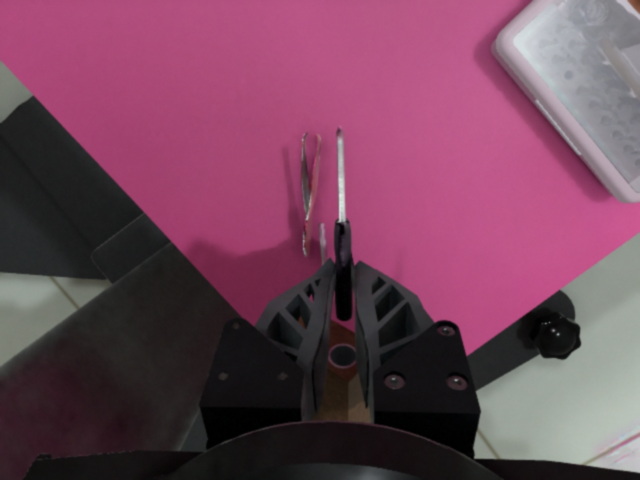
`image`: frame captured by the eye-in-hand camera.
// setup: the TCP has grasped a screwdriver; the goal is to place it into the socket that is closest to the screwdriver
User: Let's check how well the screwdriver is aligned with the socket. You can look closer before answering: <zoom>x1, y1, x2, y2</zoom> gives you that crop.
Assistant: <zoom>270, 270, 420, 420</zoom>
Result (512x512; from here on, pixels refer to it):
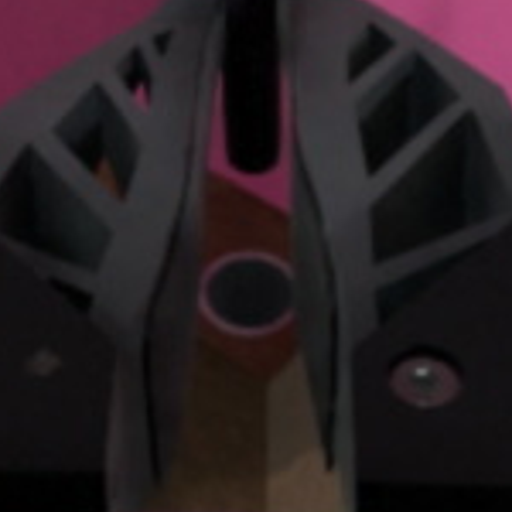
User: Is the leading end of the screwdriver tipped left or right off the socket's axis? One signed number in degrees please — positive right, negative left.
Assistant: 1
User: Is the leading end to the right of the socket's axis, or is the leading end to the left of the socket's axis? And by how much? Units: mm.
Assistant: Right, 0.7 mm
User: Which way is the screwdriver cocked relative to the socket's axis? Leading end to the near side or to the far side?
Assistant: Near side
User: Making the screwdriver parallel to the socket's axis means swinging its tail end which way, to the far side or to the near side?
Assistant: Near side
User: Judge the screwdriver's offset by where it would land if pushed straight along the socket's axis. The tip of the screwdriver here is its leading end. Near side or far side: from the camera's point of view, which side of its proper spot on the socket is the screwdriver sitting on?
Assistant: Far side
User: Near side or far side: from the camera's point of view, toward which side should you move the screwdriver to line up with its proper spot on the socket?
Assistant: Near side
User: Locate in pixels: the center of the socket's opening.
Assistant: (249, 292)
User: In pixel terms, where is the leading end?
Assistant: (254, 159)
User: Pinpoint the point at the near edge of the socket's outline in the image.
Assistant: (250, 328)
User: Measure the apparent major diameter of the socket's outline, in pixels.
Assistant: 88 px
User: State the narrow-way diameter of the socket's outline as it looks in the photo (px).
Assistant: 70 px
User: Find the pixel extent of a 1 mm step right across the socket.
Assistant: 7.5
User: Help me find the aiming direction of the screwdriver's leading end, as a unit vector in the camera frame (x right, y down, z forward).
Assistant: [0.05, 0.85, 0.52]
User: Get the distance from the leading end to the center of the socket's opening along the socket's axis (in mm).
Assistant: 23.2 mm
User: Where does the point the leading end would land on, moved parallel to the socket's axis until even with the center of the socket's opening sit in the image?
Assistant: (254, 283)
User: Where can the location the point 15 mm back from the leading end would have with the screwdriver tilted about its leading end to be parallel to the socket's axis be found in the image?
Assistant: (253, 70)
